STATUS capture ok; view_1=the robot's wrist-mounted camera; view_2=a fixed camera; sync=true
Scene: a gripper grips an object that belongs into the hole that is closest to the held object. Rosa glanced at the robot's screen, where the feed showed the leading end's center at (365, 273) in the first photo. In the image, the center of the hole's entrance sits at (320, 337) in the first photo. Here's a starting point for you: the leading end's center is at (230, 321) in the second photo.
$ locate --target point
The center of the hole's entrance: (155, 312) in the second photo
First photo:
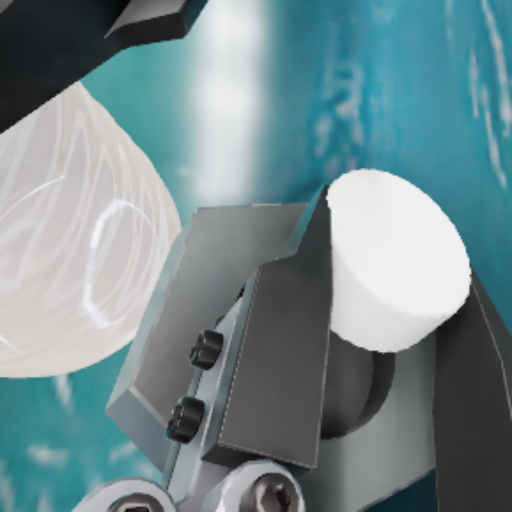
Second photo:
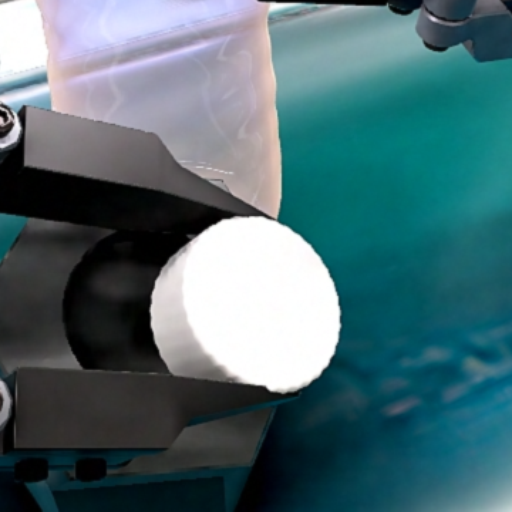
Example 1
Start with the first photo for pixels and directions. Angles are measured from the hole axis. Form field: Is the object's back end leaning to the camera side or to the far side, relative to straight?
The back end leans 5° to the far side.
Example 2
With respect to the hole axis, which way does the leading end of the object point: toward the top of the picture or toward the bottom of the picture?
Down
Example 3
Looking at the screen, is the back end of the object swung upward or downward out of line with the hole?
upward
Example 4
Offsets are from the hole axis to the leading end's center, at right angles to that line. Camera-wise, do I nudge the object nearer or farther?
nearer
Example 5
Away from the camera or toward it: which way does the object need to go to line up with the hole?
toward
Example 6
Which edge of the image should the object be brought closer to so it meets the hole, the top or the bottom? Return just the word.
bottom
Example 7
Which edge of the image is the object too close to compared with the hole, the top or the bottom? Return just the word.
top
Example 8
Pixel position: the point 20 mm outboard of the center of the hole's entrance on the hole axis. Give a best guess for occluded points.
(372, 302)
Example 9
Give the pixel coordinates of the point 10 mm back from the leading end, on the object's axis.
(390, 249)
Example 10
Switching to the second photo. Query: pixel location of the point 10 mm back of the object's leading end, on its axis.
(254, 307)
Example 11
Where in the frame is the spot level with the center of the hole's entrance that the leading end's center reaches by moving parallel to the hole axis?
(215, 332)
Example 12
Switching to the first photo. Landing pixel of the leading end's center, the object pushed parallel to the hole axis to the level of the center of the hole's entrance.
(345, 288)
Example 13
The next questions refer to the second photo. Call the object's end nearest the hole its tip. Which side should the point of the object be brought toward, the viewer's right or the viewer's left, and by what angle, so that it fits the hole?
The viewer's right, 8°
